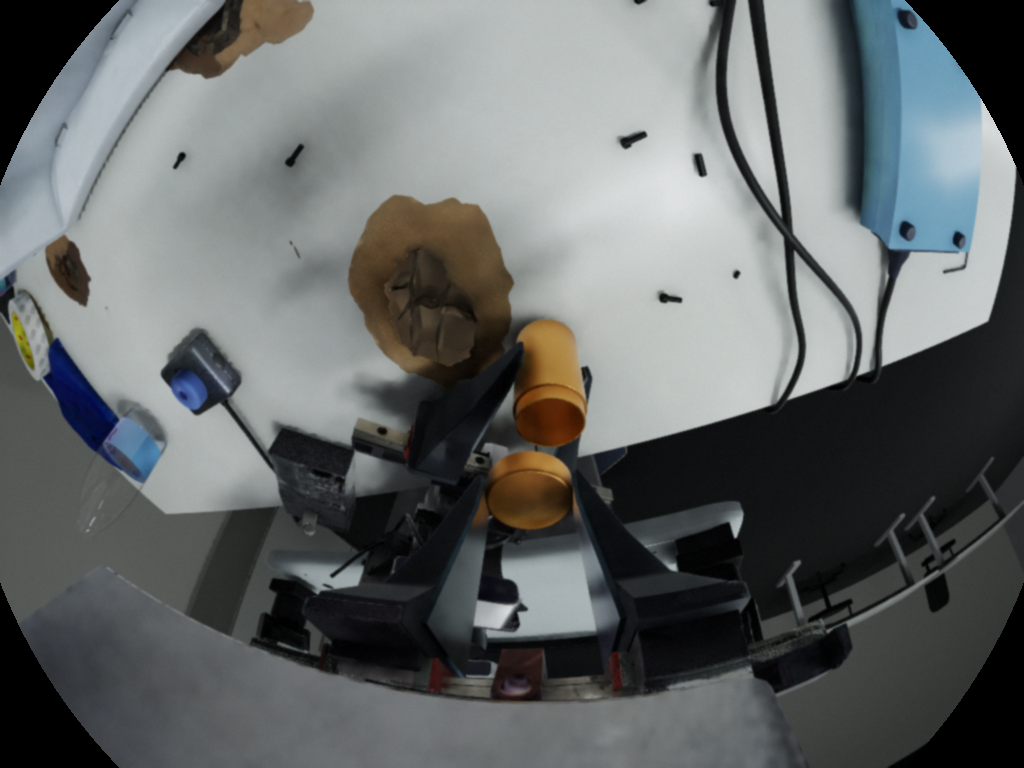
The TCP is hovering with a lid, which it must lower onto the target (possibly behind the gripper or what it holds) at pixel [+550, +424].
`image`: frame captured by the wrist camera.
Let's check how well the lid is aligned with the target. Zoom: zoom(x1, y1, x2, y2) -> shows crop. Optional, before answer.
zoom(440, 360, 630, 550)
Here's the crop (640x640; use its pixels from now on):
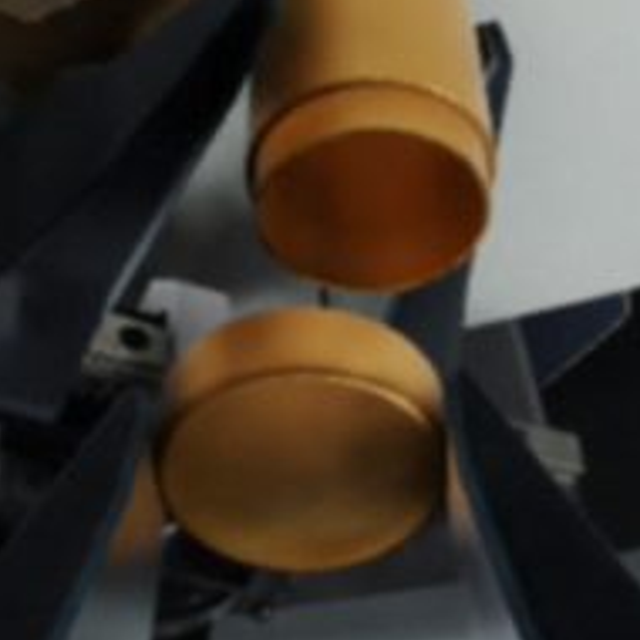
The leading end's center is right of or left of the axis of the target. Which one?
left
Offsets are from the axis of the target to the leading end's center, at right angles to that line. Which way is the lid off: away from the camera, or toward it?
away
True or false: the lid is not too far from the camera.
False
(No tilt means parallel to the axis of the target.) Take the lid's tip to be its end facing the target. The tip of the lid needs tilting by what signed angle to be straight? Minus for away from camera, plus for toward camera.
+12°
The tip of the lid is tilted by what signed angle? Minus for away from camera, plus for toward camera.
-12°
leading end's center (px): [301, 417]
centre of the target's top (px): [373, 216]
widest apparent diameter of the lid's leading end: 286 px
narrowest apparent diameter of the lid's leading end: 208 px
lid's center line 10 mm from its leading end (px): [301, 478]
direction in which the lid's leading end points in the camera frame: [0.04, -0.47, 0.88]
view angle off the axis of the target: 46 degrees
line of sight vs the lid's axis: 43 degrees
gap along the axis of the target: 0.0277 m
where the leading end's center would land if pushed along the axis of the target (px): [303, 243]
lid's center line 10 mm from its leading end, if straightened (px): [301, 490]
